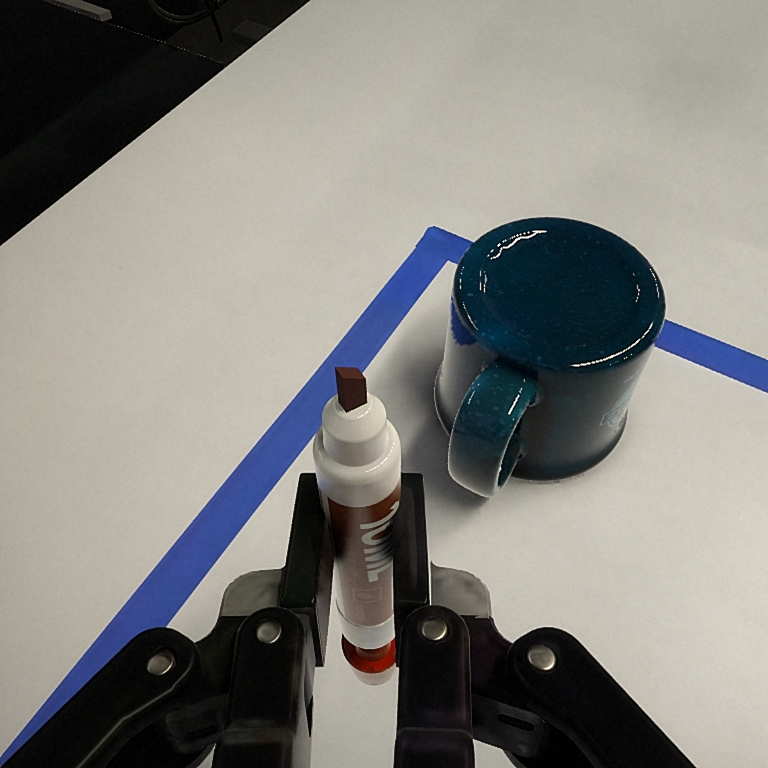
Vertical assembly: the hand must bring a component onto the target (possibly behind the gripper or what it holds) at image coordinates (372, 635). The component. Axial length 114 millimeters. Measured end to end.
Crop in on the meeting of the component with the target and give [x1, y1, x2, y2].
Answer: [310, 540, 440, 670]
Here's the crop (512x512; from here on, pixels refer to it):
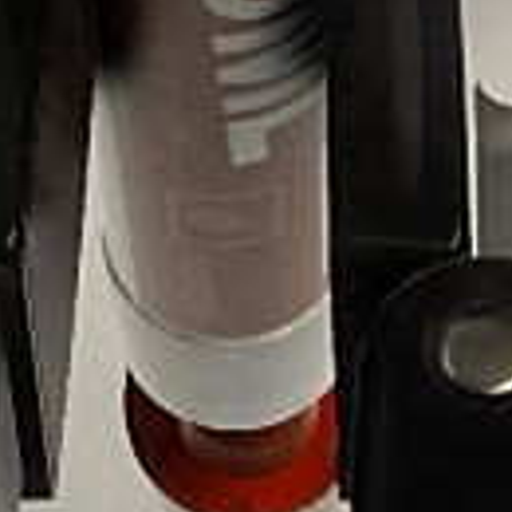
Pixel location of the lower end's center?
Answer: [237, 309]
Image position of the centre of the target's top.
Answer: [245, 374]
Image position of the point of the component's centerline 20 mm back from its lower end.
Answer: [228, 199]
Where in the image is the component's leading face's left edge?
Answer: [115, 321]
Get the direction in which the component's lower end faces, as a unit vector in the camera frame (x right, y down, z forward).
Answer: [0.02, 0.62, 0.78]
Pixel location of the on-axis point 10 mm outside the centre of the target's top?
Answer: [241, 330]
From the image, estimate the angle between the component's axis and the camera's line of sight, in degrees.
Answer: 21.3
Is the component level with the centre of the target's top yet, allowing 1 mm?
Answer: No
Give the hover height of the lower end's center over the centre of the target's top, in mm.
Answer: 5.9
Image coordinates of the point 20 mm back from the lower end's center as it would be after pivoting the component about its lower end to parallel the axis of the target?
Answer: [229, 211]
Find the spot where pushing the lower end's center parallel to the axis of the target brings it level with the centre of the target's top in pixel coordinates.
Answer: [239, 335]
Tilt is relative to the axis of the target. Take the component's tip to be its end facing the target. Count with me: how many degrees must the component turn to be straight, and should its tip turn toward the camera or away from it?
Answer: 2.6 degrees, away from the camera.
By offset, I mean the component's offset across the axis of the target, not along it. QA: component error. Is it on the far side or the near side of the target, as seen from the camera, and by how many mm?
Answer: Far side, 2.9 mm
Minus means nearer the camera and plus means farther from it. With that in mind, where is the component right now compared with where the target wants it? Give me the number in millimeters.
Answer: +2.9 mm
